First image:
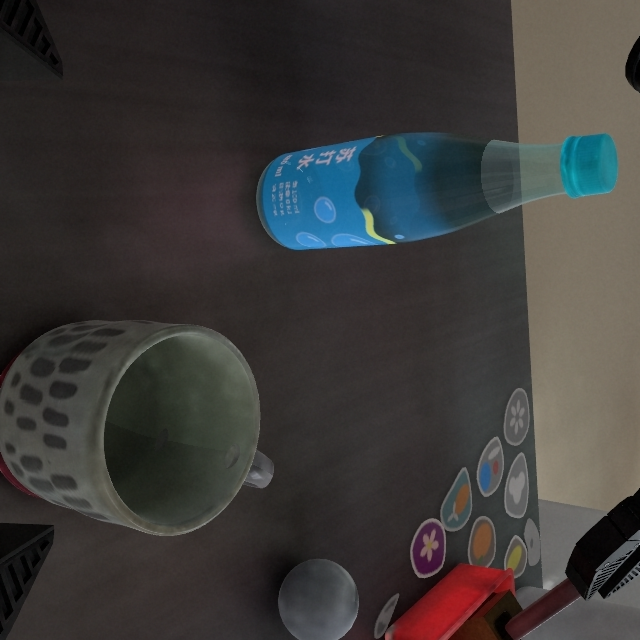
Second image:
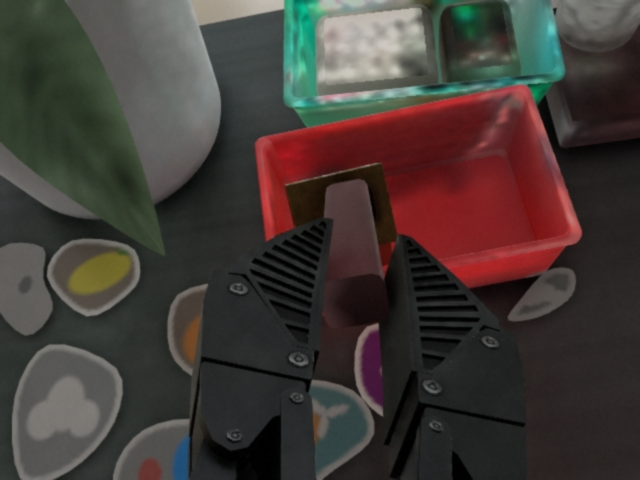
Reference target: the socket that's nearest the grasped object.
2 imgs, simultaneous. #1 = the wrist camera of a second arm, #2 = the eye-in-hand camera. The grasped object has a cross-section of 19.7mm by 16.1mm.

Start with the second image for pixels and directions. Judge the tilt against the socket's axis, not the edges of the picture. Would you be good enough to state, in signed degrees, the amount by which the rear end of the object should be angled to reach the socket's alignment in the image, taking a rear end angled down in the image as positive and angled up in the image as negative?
-14°

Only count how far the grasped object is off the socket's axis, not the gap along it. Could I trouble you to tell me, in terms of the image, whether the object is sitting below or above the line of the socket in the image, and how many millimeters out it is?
Above, 5.4 mm

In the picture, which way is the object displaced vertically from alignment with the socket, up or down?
Up

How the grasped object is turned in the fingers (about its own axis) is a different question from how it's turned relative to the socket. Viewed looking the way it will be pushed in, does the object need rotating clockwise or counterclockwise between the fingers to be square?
clockwise

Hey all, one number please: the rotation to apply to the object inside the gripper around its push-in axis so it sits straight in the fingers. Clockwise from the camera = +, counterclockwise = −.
24°

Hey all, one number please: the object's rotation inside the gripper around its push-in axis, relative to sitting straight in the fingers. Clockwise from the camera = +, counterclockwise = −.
-24°

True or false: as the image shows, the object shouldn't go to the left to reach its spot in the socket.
True

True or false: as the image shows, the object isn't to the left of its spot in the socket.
False

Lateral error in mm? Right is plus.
-3.9 mm

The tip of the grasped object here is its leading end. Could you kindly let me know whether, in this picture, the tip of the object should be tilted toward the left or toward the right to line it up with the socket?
The tip should be tilted toward the left.

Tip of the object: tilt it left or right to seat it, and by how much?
Left by 7°
